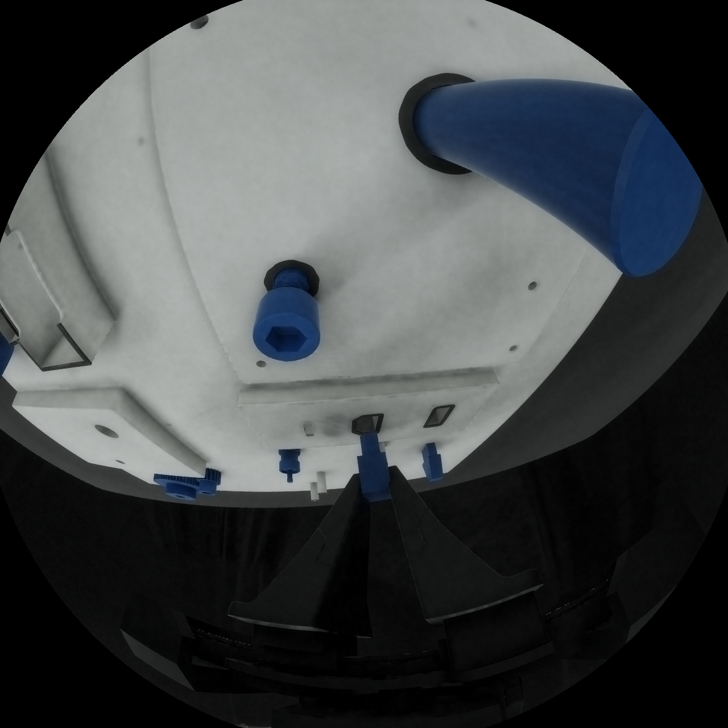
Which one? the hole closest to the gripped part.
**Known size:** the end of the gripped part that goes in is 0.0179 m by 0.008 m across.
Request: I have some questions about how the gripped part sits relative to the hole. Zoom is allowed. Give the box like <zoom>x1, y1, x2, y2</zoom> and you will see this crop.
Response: <zoom>290, 370, 420, 500</zoom>
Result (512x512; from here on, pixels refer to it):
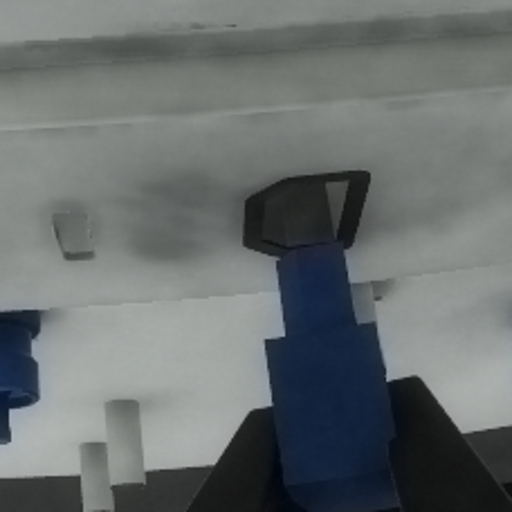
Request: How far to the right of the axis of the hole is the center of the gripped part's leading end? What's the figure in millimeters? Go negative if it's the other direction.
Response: 0.3
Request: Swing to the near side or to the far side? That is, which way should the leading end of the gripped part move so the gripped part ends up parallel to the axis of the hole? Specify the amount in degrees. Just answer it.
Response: Near side, 3 degrees
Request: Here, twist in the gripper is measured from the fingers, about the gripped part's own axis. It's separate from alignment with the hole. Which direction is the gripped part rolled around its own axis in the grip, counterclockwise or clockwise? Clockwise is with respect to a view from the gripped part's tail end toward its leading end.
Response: Clockwise
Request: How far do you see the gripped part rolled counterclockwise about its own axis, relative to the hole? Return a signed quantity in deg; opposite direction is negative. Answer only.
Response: 8
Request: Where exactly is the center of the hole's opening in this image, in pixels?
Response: (303, 219)
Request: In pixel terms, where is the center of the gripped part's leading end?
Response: (314, 277)
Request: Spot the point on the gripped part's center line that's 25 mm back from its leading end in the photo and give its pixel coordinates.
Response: (346, 478)
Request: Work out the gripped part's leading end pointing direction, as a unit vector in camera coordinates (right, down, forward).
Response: [-0.13, -0.75, 0.65]
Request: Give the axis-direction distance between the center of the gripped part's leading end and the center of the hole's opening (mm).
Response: 7.1 mm
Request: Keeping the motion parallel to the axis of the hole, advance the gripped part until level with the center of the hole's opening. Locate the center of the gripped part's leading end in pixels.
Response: (306, 224)
